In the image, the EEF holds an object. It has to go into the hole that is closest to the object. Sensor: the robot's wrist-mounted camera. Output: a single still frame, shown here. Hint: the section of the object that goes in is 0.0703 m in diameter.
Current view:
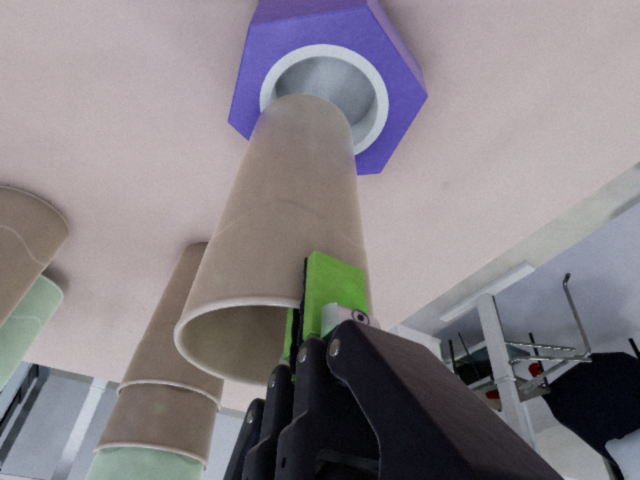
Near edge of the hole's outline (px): (330, 56)
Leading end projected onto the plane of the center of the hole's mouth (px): (304, 135)
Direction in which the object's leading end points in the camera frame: [0.05, -0.77, 0.64]
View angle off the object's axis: 36°
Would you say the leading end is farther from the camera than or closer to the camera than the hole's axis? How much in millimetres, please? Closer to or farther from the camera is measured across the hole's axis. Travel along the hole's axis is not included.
21 mm farther
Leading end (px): (303, 136)
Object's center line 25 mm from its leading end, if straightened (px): (300, 158)
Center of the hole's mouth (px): (323, 110)
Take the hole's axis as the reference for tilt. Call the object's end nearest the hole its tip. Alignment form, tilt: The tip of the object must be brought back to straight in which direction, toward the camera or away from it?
The tip must be brought back 2° away from the camera.
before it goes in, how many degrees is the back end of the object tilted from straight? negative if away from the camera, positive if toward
-2°
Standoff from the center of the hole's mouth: 1 mm
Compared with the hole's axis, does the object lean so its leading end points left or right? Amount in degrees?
0°
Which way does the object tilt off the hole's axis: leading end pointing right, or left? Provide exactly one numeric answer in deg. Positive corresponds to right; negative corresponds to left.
0
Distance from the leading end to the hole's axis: 24 mm
